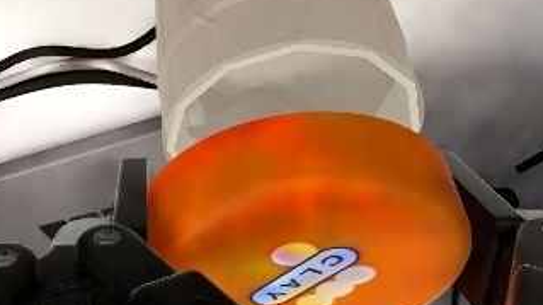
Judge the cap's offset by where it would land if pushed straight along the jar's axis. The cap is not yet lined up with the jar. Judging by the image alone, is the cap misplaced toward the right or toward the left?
Toward the left
